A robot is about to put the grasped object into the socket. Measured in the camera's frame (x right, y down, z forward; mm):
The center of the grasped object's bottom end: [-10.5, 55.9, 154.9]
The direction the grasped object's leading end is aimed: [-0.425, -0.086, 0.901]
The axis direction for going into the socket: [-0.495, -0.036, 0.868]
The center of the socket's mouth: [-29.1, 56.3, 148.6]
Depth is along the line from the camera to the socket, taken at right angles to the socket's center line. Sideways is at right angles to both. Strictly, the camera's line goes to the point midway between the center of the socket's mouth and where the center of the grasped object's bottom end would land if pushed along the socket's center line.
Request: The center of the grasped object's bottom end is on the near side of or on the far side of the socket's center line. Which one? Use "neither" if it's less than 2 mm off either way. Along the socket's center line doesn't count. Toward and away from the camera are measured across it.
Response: far side
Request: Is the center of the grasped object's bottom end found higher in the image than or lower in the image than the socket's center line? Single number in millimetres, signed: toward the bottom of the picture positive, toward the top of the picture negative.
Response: -14
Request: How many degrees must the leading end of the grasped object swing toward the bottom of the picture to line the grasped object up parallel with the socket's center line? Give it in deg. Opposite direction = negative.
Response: 5
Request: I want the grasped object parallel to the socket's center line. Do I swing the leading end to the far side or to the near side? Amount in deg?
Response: near side, 1°
